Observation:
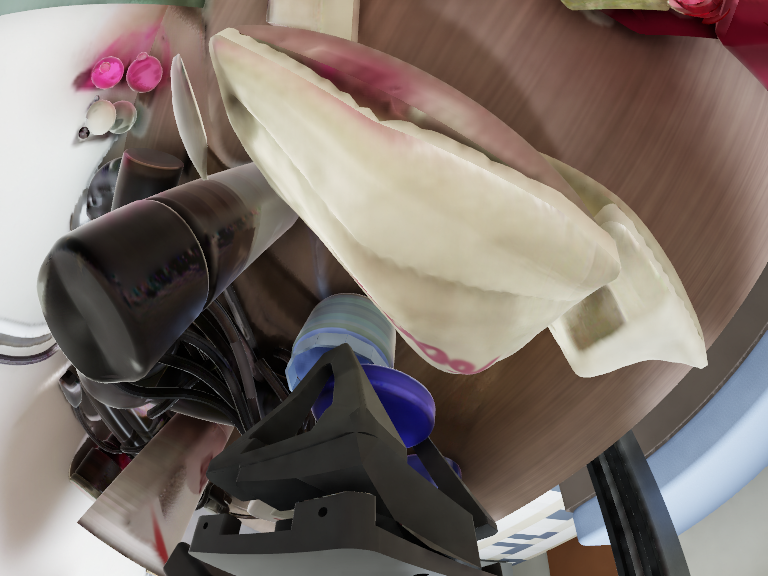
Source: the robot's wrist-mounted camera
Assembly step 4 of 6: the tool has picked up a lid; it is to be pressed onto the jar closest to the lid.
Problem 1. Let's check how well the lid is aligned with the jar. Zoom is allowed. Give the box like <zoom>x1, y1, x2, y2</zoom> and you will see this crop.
<zoom>230, 240, 520, 530</zoom>
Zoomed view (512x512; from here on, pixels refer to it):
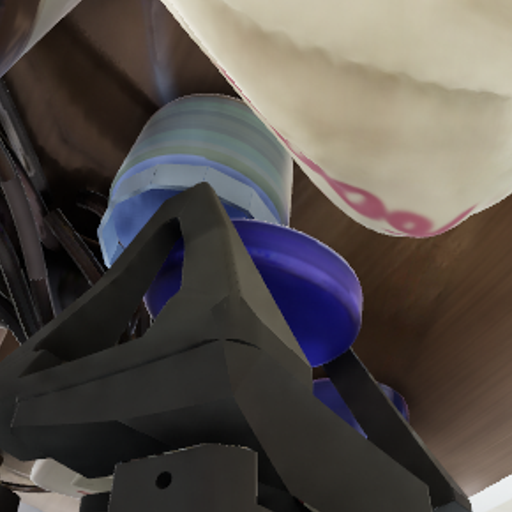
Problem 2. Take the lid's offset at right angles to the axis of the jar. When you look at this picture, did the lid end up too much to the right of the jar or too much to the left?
right
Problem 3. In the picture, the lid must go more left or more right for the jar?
More left
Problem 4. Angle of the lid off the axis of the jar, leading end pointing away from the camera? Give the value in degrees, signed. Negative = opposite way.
-7
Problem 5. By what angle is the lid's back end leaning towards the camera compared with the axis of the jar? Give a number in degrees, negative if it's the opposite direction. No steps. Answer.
-7
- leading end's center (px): [257, 285]
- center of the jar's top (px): [185, 256]
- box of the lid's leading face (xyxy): [157, 214, 360, 340]
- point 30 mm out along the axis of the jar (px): [161, 336]
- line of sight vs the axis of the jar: 46°
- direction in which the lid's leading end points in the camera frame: [0.14, -0.55, 0.82]
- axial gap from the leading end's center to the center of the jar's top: 6.7 mm
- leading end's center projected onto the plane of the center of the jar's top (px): [259, 268]
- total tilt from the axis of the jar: 7°
